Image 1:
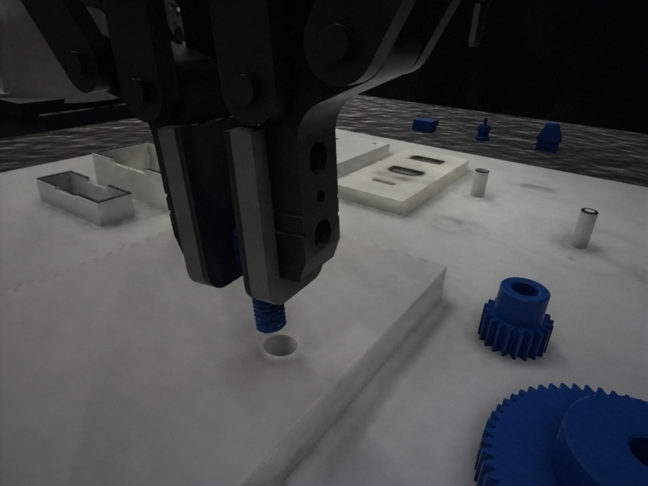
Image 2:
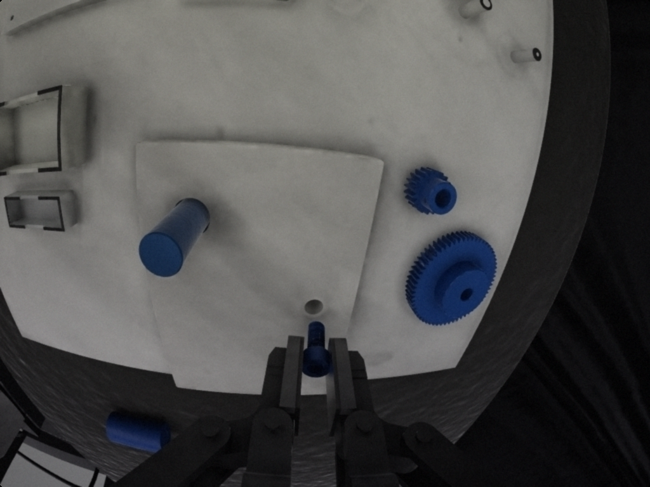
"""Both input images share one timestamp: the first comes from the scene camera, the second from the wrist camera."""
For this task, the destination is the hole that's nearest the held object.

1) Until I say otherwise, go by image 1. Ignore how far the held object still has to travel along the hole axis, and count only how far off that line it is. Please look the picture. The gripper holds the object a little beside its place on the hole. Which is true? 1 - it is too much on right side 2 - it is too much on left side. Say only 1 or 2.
2
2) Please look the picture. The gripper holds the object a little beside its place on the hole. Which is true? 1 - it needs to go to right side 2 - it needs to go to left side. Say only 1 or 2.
1
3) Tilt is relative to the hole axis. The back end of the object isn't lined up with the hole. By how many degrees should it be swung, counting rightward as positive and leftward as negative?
+7°
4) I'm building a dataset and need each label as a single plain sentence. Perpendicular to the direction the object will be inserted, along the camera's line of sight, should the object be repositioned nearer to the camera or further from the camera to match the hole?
It should be repositioned further from the camera.
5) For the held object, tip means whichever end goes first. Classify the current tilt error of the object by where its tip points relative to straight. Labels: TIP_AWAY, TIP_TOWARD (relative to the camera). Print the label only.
TIP_TOWARD
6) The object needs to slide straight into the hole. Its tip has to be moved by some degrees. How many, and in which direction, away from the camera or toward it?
5 degrees, away from the camera.
